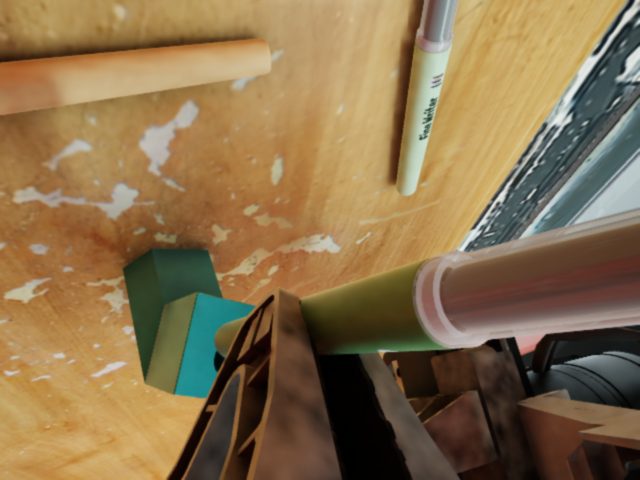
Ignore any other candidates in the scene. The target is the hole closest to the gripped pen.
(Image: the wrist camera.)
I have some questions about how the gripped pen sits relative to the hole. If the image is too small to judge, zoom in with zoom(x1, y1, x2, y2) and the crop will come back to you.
zoom(150, 280, 280, 410)
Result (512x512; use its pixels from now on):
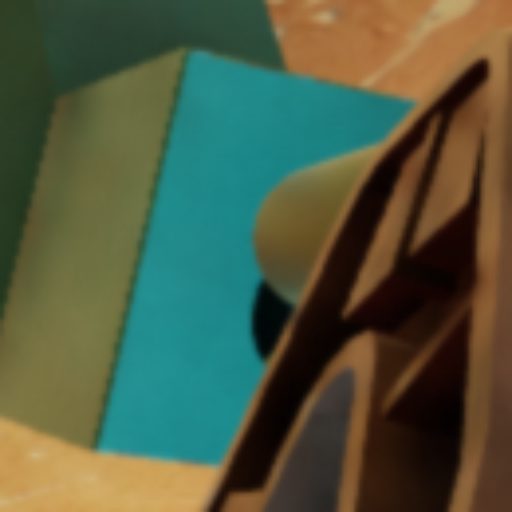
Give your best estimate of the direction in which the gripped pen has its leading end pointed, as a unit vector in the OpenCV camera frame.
[-0.51, 0.24, 0.83]
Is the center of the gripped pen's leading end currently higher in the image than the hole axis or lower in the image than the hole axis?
higher
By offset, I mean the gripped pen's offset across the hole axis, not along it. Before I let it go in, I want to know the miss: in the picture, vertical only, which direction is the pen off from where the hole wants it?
Up
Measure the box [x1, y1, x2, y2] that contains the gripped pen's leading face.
[247, 168, 380, 309]
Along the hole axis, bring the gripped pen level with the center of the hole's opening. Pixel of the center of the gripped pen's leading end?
(250, 241)
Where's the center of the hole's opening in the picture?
(326, 316)
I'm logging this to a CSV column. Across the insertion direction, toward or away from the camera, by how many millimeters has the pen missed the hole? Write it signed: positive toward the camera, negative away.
6
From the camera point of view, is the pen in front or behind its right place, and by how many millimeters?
In front, 6 mm
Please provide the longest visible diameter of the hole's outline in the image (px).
160 px
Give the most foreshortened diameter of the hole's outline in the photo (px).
145 px
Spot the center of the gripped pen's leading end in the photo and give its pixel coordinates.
(315, 238)
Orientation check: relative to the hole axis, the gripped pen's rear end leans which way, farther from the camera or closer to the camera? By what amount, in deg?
farther, 0.8°
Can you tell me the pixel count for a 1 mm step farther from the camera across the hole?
12.7
